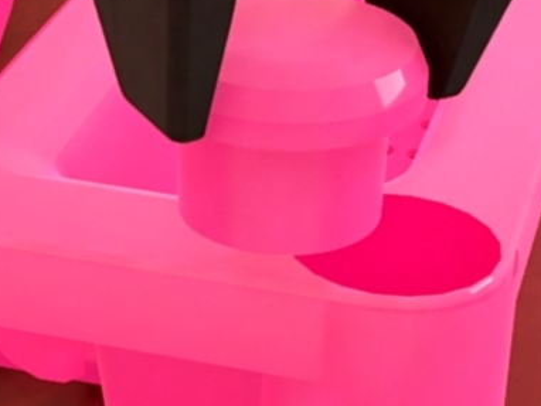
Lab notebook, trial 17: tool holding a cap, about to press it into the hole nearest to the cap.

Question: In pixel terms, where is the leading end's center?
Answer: (278, 206)
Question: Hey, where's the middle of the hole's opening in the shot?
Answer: (392, 244)
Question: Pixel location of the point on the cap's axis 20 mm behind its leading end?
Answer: (286, 37)
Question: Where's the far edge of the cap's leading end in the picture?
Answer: (283, 162)
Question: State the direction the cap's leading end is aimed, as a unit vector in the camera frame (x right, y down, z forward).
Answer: [0.02, 0.89, 0.45]
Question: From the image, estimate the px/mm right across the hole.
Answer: 8.9
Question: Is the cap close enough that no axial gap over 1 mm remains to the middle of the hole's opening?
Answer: No
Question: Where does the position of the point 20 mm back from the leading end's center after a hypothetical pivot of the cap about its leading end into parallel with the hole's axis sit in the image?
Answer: (285, 38)
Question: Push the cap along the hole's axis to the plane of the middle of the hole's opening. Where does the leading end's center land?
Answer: (275, 277)
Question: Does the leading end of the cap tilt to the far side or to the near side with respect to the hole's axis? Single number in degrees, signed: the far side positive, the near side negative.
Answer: -1
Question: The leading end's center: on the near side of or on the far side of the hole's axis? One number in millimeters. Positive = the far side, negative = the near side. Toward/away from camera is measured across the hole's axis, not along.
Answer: -9.4
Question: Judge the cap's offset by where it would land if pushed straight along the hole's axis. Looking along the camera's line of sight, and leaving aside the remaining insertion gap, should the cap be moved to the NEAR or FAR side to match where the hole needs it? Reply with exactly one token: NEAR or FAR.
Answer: FAR
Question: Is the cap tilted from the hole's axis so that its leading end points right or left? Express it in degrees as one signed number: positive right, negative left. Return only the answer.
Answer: 0
